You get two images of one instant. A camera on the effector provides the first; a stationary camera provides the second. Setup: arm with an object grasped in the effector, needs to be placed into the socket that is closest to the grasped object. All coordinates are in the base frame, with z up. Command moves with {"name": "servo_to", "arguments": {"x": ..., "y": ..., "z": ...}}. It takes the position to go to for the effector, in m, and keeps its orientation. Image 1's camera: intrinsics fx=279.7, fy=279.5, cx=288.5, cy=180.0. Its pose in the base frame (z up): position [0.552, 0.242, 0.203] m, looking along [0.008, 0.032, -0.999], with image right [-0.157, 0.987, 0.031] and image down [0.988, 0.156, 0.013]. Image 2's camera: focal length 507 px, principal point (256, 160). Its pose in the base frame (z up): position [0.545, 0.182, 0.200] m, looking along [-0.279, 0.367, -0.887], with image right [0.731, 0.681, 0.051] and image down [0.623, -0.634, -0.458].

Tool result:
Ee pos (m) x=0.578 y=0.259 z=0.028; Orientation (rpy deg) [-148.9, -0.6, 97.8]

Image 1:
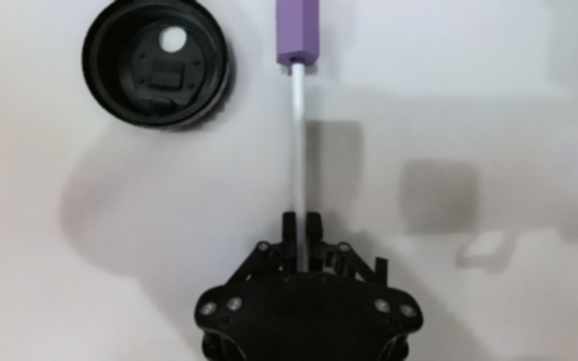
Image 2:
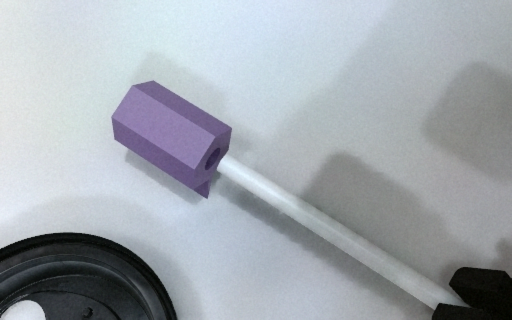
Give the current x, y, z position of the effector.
x=0.578 y=0.259 z=0.028
